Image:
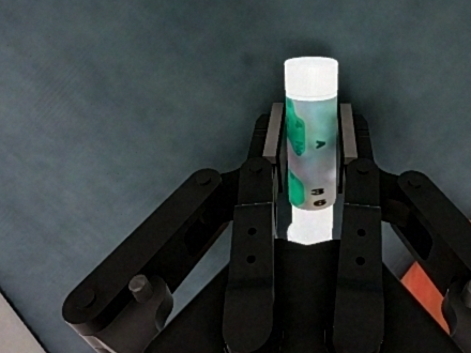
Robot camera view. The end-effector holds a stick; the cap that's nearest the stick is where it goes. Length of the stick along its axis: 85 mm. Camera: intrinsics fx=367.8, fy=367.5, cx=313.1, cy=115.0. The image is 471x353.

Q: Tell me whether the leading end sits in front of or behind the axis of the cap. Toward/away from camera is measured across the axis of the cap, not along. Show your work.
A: Leading end at (312, 226), cap at (309, 230)
Gap along the axis ≈ 6.5 mm
Pushed straight in, it lands at (313, 236)
Its miss has a component of 6.2 px toward the viewer
Scale that way ≈ 1.29 px/mm
Offset = 6.2 / 1.29 = 4.8 mm
Final answer: In front
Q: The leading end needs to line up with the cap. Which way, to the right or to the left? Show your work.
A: Leading end at (312, 226), cap at (309, 230)
Gap along the axis ≈ 6.5 mm
Pushed straight in, it lands at (313, 236)
Its miss has a component of 3.2 px to the right
Scale that way ≈ 1.91 px/mm
Offset = 3.2 / 1.91 = 1.7 mm
Final answer: Left
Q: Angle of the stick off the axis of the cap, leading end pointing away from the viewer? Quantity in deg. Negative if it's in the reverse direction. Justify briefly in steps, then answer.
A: Leading end at (312, 226)
50 mm back along its center line: (311, 135)
If it were straight, that would be at (309, 138)
The difference has a component of 3.0 px away from the viewer
At about 0.92 px/mm, that's 3.0 / 0.92 = 3.3 mm
Its tail end leans asin(3.3 / 50) = 4° that way, so its leading end points toward the viewer
Final answer: -4
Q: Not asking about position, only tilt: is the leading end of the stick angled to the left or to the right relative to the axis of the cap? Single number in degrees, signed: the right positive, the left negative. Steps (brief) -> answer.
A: Leading end at (312, 226)
50 mm back along its center line: (311, 135)
If it were straight, that would be at (309, 138)
The difference has a component of 2.9 px to the right
At about 2.16 px/mm, that's 2.9 / 2.16 = 1.3 mm
Its tail end leans asin(1.3 / 50) = 1° that way, so its leading end points to the left
Final answer: -1
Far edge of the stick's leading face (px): (312, 215)
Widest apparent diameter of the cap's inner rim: 39 px
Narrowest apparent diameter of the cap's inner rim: 26 px
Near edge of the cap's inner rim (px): (310, 244)
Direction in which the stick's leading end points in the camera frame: [0.01, 0.95, 0.31]
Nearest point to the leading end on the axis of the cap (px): (309, 220)
